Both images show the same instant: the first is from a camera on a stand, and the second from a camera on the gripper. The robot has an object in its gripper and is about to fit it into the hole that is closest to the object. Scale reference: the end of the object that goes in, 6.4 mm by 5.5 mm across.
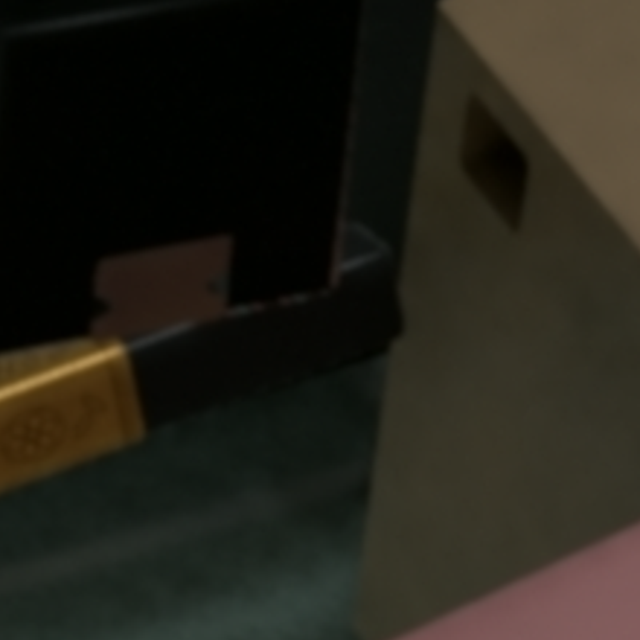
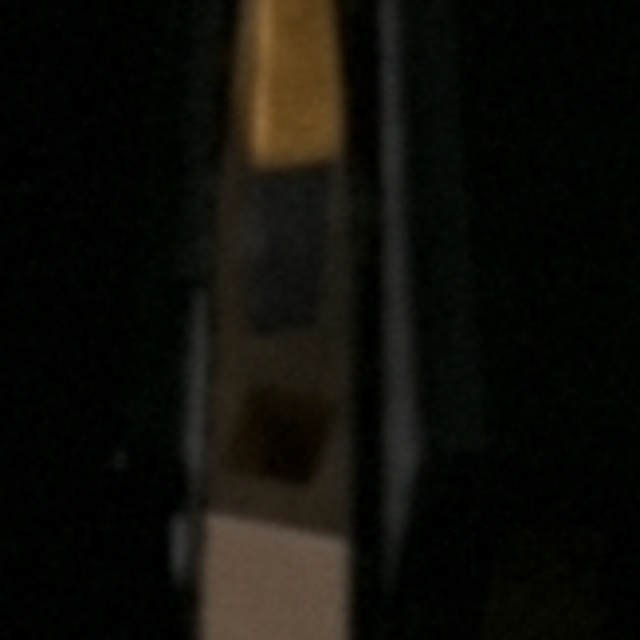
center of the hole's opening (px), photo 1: (494, 162)
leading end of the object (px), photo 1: (385, 277)
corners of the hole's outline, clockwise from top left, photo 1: (469, 85), (531, 160), (518, 240), (457, 165)
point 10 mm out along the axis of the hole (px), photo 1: (356, 225)
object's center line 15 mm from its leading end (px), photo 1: (162, 360)
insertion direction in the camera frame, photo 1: [0.83, -0.38, 0.41]
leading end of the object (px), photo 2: (276, 303)
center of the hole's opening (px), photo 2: (280, 434)
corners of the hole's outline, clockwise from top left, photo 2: (249, 381), (342, 398), (311, 489), (217, 471)
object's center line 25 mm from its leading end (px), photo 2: (289, 46)
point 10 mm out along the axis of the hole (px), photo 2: (266, 348)
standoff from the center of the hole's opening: 8 mm
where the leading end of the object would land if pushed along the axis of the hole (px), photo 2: (287, 372)
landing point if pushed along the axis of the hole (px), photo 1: (494, 227)

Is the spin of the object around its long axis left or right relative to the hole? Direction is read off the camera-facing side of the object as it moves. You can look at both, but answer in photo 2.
right

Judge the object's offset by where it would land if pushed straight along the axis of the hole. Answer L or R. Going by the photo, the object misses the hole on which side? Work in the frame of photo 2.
R

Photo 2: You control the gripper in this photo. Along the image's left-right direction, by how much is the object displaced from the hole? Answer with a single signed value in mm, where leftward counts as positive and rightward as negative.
-1 mm

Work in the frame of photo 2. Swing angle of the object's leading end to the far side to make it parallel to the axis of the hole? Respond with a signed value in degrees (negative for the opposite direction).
0

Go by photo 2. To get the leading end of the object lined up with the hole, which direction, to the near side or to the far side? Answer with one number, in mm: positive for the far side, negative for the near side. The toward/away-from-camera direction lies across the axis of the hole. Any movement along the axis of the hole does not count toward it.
-5

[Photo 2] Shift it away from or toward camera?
Toward

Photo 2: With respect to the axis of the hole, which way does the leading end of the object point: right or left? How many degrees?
left, 7°
